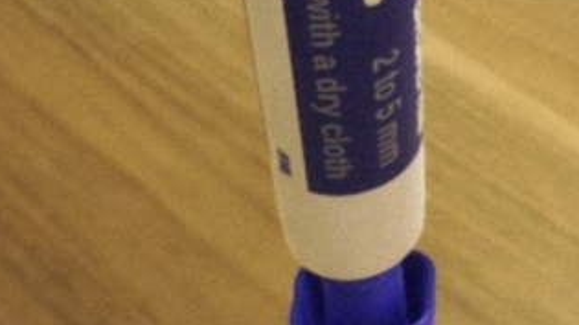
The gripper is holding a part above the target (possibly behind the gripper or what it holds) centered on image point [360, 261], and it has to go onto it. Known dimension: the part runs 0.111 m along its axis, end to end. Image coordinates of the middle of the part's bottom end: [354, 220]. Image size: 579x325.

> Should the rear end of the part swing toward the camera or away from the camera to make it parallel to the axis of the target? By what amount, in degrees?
away, 10 degrees

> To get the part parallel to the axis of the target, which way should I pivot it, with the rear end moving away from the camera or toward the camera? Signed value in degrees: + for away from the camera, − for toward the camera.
10

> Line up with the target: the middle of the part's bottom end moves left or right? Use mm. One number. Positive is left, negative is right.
-0.2
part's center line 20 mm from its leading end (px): [345, 119]
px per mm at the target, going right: 8.1
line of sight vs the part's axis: 35 degrees
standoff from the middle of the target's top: 7.8 mm
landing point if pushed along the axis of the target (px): [359, 263]
